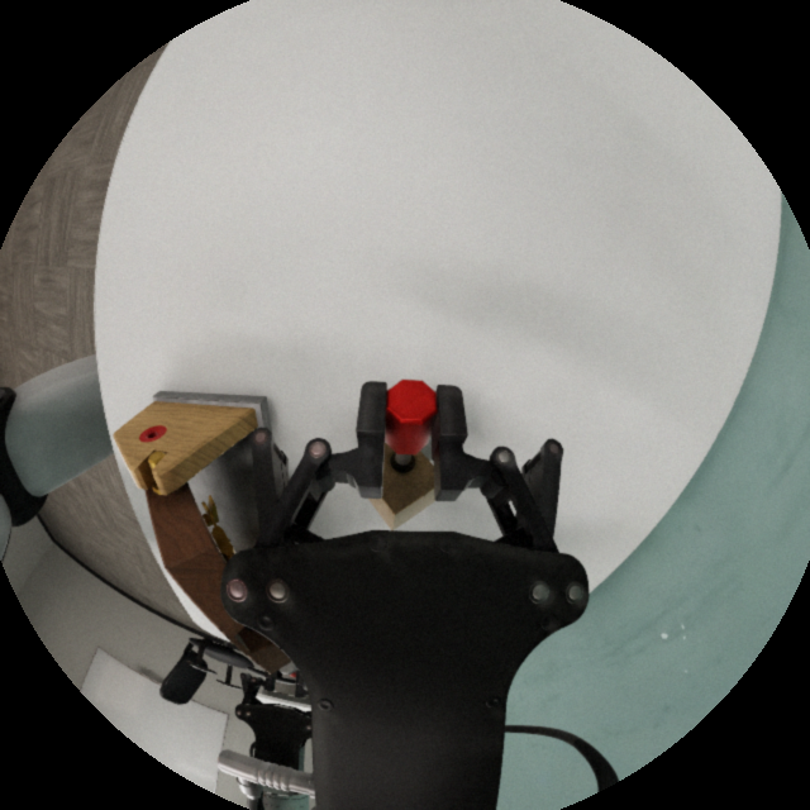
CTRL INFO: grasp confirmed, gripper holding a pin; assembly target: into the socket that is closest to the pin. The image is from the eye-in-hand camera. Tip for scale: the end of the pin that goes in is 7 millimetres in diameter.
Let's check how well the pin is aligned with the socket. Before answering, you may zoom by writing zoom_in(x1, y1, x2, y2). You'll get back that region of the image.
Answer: zoom_in(350, 380, 480, 510)
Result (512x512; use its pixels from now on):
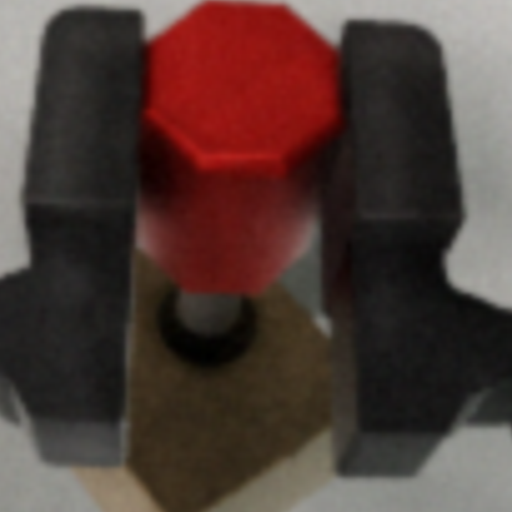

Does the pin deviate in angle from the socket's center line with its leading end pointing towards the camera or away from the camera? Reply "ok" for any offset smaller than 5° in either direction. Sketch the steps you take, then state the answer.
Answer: Leading end at (207, 311)
50 mm back along its center line: (240, 107)
If it were straight, that would be at (252, 26)
The difference has a component of 75.9 px towards the camera
At about 9.31 px/mm, that's 75.9 / 9.31 = 8.2 mm
Its back end leans asin(8.2 / 50) = 9° that way, so its leading end points away from the camera
Answer: Away
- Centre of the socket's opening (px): (207, 321)
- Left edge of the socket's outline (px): (157, 313)
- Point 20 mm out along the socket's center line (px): (221, 233)
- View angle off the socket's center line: 28°
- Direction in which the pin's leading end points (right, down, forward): [-0.06, 0.49, 0.87]
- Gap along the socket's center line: 2.2 mm
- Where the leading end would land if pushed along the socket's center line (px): (206, 320)
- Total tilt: 9°
